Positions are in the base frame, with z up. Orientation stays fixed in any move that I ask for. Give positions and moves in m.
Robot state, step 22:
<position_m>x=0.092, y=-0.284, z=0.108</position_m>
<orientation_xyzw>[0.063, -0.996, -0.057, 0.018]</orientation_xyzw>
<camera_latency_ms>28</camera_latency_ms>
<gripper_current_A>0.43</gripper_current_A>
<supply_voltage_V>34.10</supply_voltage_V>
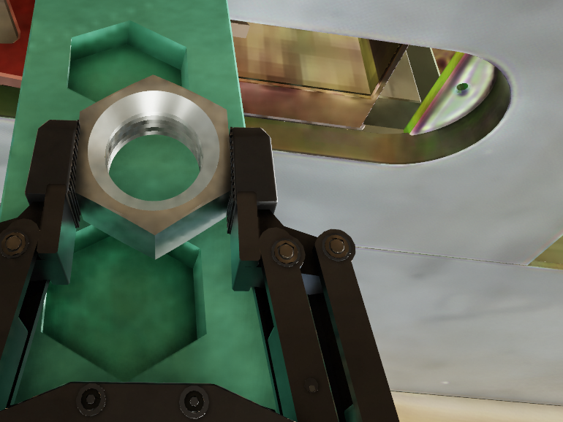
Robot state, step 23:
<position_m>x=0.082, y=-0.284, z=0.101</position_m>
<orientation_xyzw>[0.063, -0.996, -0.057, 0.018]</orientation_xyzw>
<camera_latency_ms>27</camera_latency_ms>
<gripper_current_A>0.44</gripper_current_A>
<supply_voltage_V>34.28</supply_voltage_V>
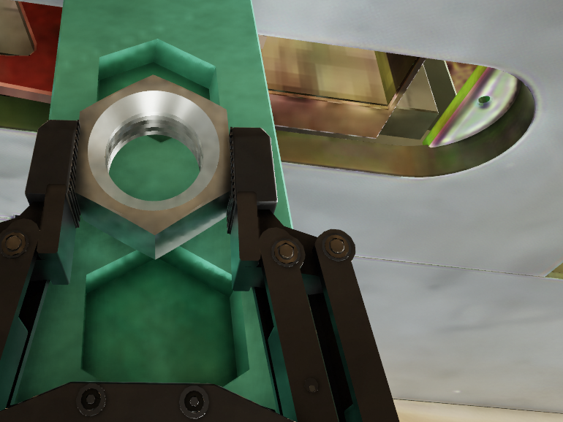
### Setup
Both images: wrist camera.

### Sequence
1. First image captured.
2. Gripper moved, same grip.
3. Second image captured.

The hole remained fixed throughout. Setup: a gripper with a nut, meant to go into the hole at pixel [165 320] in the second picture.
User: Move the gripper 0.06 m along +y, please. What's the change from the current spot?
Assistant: x=0.000, y=0.060, z=0.000
